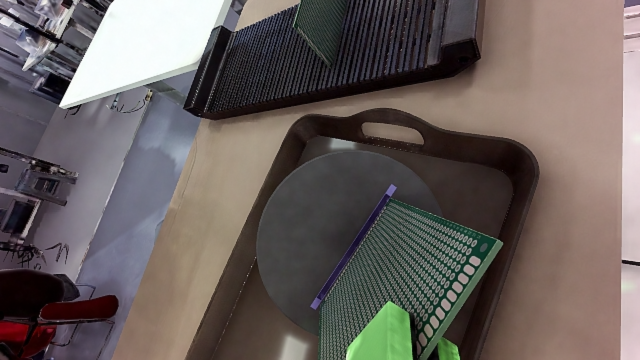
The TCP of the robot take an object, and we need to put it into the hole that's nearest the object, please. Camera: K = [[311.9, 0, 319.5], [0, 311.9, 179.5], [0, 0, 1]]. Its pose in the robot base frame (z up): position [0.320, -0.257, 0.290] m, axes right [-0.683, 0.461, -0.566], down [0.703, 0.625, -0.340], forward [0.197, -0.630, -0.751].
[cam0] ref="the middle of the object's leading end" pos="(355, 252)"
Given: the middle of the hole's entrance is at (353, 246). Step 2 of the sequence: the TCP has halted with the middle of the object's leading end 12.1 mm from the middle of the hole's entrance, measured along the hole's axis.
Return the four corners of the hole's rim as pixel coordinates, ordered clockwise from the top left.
(385, 193), (390, 196), (321, 300), (316, 297)
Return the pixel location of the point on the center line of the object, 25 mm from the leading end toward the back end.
(360, 264)
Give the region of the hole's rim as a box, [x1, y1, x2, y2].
[316, 193, 390, 300]
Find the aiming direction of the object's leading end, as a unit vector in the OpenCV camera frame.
[0.02, -0.02, 1.00]
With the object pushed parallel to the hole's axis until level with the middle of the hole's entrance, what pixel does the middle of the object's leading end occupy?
(352, 248)
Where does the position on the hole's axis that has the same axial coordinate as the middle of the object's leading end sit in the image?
(356, 251)
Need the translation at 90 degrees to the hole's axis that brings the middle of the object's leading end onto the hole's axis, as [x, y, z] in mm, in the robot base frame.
[-1.0, -0.3, 0.0]
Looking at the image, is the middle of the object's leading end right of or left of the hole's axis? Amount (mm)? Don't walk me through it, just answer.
1 mm left
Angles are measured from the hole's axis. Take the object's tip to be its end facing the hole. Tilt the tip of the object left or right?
Left
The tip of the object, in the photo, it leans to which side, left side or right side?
right
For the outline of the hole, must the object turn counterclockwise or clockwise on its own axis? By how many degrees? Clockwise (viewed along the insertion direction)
1.2° clockwise
